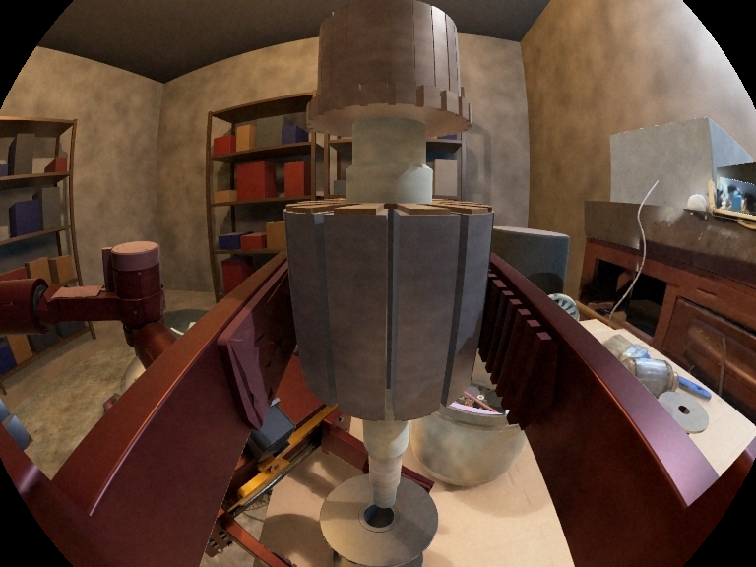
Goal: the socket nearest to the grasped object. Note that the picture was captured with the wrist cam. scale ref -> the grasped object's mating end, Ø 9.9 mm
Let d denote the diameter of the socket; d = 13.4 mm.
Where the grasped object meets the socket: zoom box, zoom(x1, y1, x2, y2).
zoom(340, 440, 440, 540)
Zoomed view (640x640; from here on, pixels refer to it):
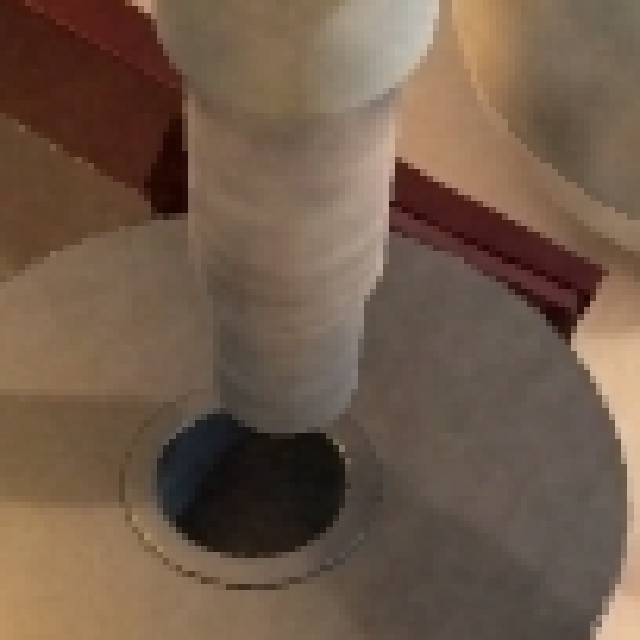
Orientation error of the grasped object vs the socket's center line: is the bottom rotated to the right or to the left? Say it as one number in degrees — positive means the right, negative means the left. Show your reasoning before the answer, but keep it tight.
Bottom at (284, 381)
30 mm back along its center line: (291, 159)
If it were straight, that would be at (294, 134)
The difference has a component of 2.7 px to the left
At about 17.04 px/mm, that's 2.7 / 17.04 = 0.2 mm
Its upper end leans asin(0.2 / 30) = 0° that way
Answer: 0
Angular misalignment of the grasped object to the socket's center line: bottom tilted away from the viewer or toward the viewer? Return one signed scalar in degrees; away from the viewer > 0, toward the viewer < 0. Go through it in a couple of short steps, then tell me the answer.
If it were straight, the grasped object would be seen about 31° from end-on
It's seen about 27° from end-on
Its upper end leans 31 - 27 = 4° toward the viewer, so its bottom points away from the viewer
Answer: 4
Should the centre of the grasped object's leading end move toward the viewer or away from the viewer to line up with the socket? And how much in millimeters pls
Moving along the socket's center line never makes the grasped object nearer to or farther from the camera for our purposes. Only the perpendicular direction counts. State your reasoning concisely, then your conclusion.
Bottom at (284, 381), socket at (251, 480)
Gap along the axis ≈ 10.8 mm
Pushed straight in, it lands at (281, 450)
Its miss has a component of 30.4 px away from the viewer
Scale that way ≈ 10.81 px/mm
Offset = 30.4 / 10.81 = 2.8 mm
Answer: 2.8 mm toward
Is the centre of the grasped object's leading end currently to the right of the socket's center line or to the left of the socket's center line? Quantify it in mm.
2.1 mm right
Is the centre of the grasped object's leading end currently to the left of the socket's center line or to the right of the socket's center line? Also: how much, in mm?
2.1 mm right
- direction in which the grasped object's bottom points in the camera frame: [0.00, 0.94, 0.33]
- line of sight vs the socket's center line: 28 deg
